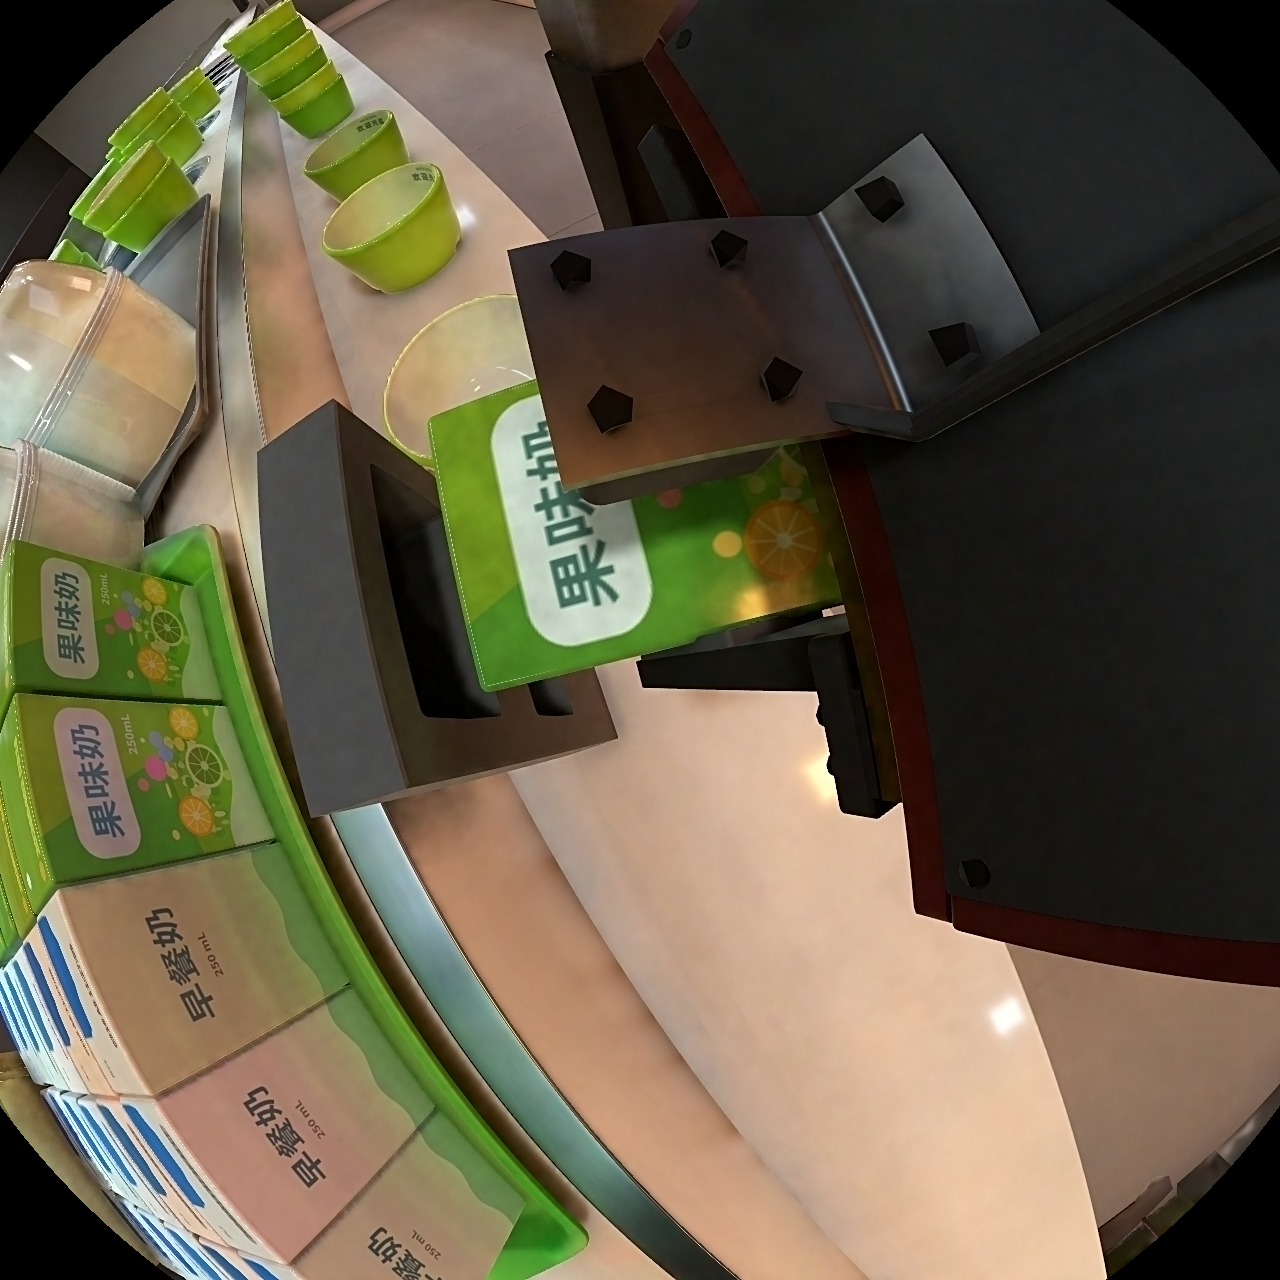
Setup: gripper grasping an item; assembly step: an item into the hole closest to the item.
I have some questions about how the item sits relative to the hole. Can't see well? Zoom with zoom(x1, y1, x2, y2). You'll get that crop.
zoom(210, 240, 930, 960)
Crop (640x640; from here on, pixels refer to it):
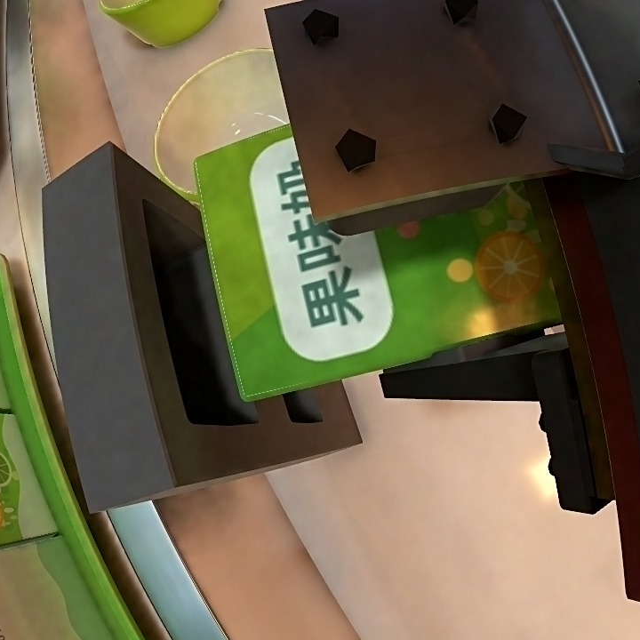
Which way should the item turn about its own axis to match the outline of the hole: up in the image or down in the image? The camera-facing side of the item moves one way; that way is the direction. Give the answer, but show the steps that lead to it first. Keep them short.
Across its leading end, its midline runs from (221, 180) to (267, 394)
Matched to the hole, that would run from (228, 187) to (260, 394)
So it's rolled about 10° down in the image
Final answer: Up
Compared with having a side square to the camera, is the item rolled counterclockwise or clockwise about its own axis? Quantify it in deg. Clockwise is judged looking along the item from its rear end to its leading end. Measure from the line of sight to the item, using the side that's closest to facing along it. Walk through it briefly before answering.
Across its leading end, its midline runs from (221, 180) to (267, 394)
Square to the camera, that would run from (211, 176) to (274, 388)
So it's rolled about 12° clockwise
Final answer: Clockwise, 12°
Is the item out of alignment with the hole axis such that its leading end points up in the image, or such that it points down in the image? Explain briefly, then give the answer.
Leading end at (241, 283)
50 mm back along its center line: (412, 234)
If it were straight, that would be at (405, 214)
The difference has a component of 21.4 px down in the image
At about 3.68 px/mm, that's 21.4 / 3.68 = 5.8 mm
Its rear end leans asin(5.8 / 50) = 7° that way, so its leading end points up in the image
Final answer: Up
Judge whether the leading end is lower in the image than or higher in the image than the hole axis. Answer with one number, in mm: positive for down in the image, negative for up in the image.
-3.7
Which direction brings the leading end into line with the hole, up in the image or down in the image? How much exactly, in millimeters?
Down, 3.7 mm
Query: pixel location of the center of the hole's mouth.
(200, 315)
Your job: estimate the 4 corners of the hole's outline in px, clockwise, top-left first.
(140, 194), (210, 242), (260, 424), (189, 426)
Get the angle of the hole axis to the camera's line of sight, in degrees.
65°
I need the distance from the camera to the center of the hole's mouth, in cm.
14.6 cm
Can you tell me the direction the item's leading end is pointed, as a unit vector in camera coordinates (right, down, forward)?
[-0.96, 0.24, 0.11]
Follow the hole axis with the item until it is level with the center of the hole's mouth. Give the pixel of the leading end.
(195, 304)
